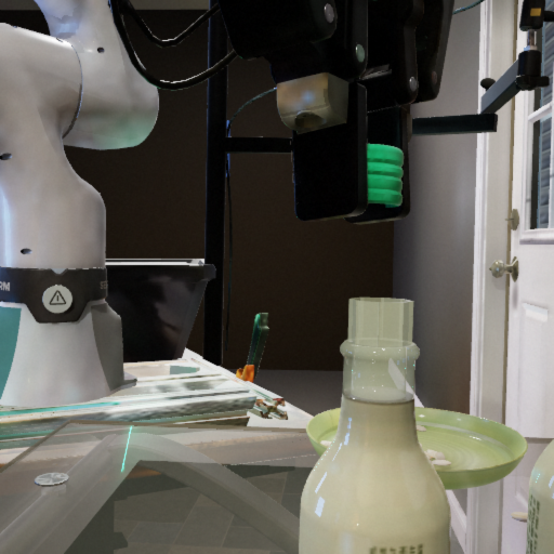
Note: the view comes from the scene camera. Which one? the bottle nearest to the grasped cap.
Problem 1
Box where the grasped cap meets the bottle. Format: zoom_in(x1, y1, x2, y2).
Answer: zoom_in(260, 160, 440, 340)
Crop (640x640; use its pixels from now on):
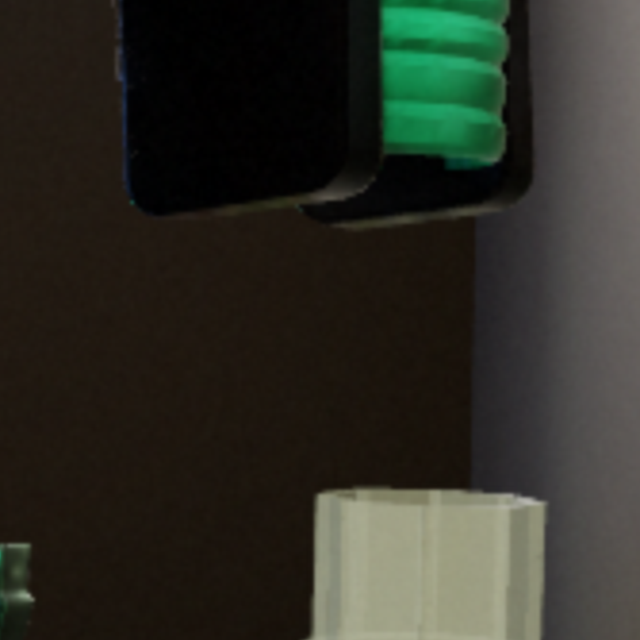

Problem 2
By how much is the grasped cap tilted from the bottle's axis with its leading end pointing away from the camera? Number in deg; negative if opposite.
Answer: 0.2

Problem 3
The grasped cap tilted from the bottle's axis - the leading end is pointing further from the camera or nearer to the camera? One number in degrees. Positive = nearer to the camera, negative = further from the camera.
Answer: -0.2

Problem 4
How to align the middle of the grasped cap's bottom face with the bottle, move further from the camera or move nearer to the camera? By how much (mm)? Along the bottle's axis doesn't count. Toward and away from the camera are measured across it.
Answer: Unclear from this view: probably between 4 mm nearer and 14 mm further. A closer look or another angle would help.

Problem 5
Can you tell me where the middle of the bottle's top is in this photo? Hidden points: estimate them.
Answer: [429, 497]

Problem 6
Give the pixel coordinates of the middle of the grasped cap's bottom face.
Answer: [357, 160]

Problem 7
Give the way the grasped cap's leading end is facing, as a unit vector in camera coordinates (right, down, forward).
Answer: [-0.03, 1.00, 0.05]

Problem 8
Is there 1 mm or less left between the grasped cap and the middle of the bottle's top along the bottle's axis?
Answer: no

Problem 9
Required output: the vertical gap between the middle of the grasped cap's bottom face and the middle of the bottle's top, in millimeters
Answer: 30 mm

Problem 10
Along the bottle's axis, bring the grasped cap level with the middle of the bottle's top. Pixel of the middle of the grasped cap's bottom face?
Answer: [347, 497]

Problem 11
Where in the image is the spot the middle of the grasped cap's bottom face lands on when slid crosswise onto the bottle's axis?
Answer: [440, 164]

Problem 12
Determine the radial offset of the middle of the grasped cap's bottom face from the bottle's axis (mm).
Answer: 8 mm
